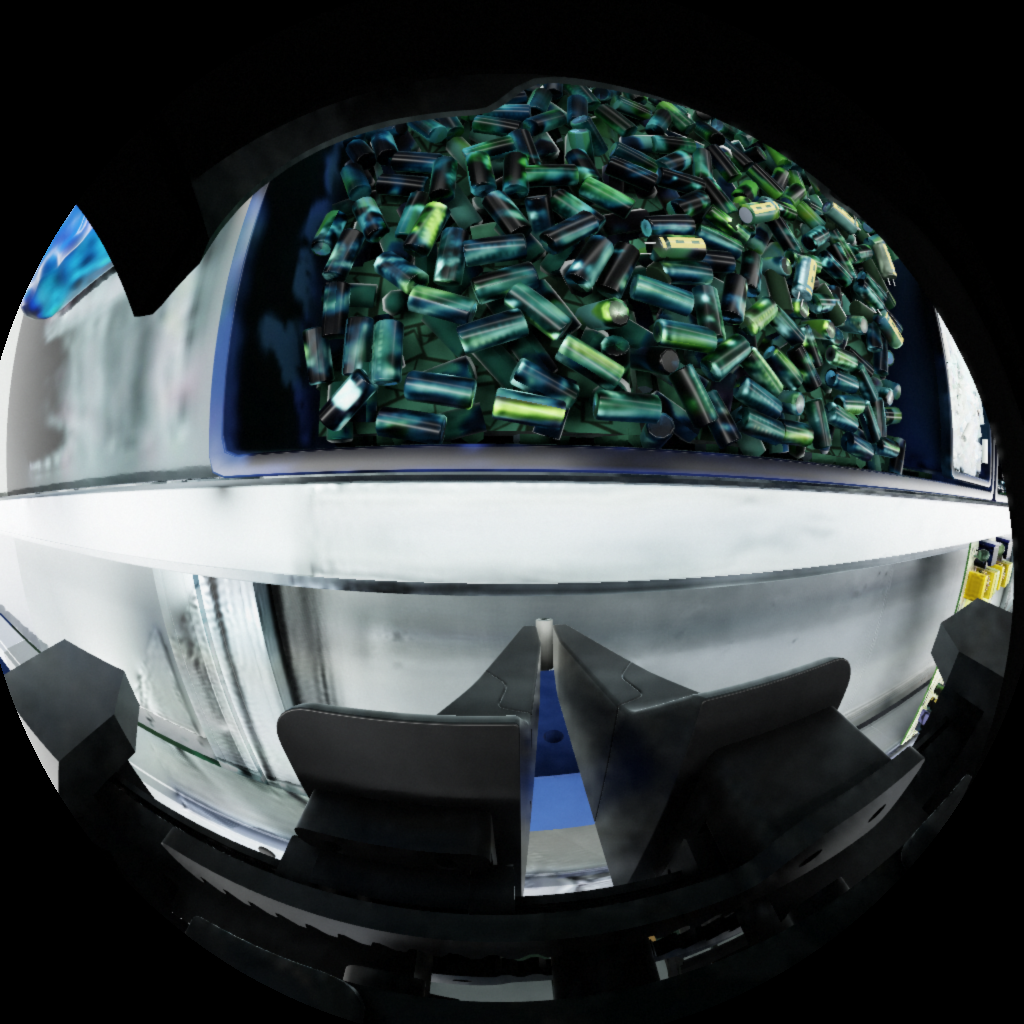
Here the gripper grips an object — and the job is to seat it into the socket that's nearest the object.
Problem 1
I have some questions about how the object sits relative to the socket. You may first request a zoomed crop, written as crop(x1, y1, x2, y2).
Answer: crop(460, 580, 650, 770)
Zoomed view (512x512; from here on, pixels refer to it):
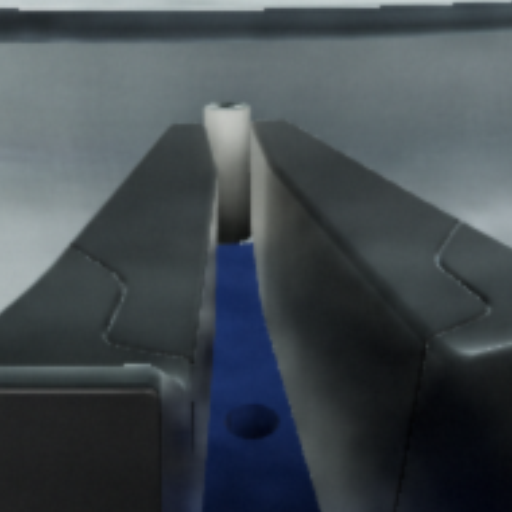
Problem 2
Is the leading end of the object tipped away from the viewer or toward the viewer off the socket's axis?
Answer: toward
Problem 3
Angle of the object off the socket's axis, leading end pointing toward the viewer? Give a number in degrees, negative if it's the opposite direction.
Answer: 15.4
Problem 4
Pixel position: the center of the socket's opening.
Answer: (252, 421)
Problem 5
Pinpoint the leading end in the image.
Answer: (229, 237)
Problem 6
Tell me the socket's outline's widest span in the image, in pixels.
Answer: 55 px
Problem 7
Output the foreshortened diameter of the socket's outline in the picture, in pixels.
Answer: 35 px
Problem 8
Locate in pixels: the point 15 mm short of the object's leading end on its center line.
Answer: (226, 105)
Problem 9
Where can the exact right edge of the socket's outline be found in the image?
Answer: (279, 420)
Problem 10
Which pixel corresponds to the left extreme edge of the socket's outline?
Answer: (224, 421)
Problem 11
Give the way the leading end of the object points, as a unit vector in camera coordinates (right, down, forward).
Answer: [0.03, 0.99, -0.13]
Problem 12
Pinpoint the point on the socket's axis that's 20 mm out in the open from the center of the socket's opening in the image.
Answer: (253, 297)
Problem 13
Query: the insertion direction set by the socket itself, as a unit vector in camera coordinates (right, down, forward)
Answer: [0.04, 0.99, 0.14]
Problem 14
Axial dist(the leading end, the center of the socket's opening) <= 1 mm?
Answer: no
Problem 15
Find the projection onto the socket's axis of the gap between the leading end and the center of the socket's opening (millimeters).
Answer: 28.8 mm
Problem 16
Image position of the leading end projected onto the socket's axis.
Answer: (253, 234)
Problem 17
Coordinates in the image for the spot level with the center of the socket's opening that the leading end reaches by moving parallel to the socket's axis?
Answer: (229, 423)
